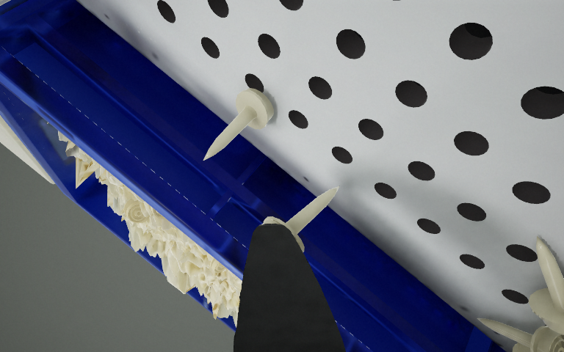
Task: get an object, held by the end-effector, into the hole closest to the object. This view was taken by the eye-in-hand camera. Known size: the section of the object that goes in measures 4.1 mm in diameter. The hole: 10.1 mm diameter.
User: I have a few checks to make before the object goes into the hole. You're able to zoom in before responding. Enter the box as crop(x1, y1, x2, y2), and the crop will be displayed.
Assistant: crop(280, 120, 420, 260)
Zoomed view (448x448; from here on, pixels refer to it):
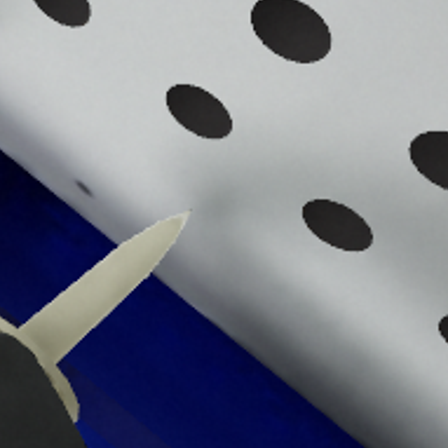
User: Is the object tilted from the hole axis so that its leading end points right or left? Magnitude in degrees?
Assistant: Right, 12°
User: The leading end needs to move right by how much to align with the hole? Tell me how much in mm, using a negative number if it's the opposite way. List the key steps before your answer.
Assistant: Leading end at (192,208), hole at (198,111)
Gap along the axis ≈ 13.2 mm
Pushed straight in, it lands at (240,139)
Its miss has a component of 50.2 px right
Scale that way ≈ 7.45 px/mm
Offset = 50.2 / 7.45 = 6.7 mm
=> -6.7
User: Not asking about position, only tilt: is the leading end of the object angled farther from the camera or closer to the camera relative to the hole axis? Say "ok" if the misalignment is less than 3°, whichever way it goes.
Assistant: ok
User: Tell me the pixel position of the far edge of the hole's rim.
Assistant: (186,129)
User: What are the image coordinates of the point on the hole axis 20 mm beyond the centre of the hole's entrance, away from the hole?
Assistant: (122,216)
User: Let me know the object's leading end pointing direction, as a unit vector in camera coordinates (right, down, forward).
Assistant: [0.72, -0.56, 0.41]
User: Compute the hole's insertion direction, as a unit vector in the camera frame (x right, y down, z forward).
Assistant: [0.56, -0.70, 0.45]
